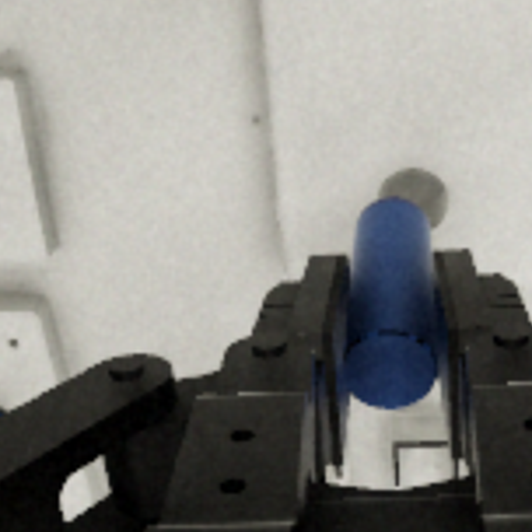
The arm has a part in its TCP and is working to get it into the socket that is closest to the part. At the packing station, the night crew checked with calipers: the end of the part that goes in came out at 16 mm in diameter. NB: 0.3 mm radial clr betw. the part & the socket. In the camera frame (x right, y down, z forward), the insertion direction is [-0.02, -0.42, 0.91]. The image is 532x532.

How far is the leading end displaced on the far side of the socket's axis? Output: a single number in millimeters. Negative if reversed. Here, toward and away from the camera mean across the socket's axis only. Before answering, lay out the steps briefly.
Leading end at (392, 230), socket at (412, 202)
Gap along the axis ≈ 20.9 mm
Pushed straight in, it lands at (394, 190)
Its miss has a component of 11.4 px towards the camera
Scale that way ≈ 3.93 px/mm
Offset = 11.4 / 3.93 = 2.9 mm
=> -2.9

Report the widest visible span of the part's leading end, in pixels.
76 px

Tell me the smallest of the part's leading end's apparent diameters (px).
67 px

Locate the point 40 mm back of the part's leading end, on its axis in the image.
(390, 338)

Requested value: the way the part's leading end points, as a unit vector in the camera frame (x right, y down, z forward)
[-0.02, -0.44, 0.90]

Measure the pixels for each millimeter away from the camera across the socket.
3.9

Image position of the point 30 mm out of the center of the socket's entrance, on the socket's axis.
(413, 263)

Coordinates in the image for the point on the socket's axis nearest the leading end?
(413, 242)

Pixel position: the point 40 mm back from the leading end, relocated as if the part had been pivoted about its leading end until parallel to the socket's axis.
(389, 334)

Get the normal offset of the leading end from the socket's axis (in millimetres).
5.3 mm
